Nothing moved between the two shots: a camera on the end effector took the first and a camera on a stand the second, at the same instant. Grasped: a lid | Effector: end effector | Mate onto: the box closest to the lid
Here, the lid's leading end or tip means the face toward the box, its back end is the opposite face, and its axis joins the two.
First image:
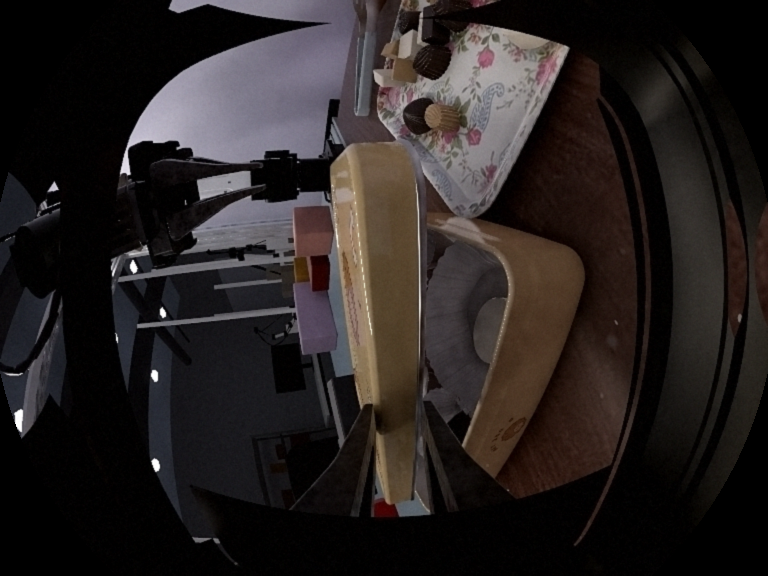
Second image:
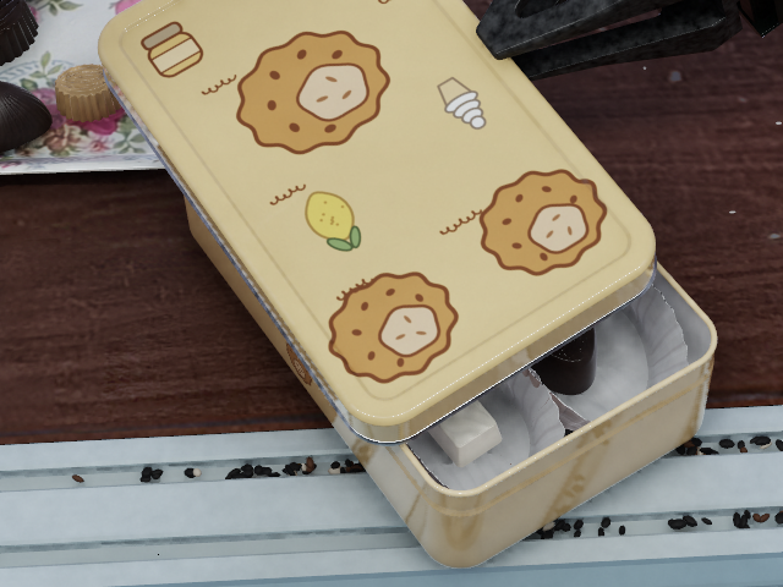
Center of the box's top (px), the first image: [410, 382]
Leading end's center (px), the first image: [384, 340]
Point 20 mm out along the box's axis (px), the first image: [379, 390]
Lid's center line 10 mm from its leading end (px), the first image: [366, 344]
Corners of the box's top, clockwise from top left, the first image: [383, 209], [520, 257], [430, 518], [376, 416]
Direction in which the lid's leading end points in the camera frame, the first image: [0.97, -0.14, 0.19]
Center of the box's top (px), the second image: [435, 233]
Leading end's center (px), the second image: [369, 161]
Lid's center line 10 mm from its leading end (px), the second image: [366, 146]
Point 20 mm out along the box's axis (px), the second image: [434, 197]
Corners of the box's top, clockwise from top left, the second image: [160, 131], [424, 2], [736, 344], [448, 512]
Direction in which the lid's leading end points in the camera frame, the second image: [0.08, 0.46, 0.88]
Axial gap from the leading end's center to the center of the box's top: 15.1 mm
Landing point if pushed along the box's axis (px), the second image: [370, 189]
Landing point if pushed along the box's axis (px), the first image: [409, 336]
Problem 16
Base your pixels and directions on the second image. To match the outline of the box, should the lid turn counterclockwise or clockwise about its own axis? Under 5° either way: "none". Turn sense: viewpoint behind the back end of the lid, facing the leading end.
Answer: none
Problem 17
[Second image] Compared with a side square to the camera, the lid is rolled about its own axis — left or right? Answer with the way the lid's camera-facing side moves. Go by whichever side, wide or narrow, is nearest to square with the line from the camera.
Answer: Right
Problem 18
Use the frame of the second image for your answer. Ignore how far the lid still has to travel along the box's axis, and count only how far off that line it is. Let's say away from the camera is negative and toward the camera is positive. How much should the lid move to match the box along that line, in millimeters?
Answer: +20.7 mm
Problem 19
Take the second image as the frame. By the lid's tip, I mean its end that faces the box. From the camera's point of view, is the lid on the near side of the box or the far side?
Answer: The far side.
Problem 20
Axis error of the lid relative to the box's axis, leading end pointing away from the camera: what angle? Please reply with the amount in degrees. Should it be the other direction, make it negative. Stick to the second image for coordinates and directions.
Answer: 8
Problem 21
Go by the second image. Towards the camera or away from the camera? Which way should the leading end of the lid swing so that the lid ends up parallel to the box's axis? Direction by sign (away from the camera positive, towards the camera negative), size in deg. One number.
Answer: -8
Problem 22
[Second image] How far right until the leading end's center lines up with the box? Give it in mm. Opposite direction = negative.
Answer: 22.1
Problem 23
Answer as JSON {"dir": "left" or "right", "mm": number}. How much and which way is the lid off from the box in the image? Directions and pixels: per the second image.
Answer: {"dir": "left", "mm": 22.1}
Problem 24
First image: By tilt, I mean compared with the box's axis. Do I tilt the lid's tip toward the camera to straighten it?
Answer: No.
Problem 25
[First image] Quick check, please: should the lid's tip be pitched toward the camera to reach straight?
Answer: No
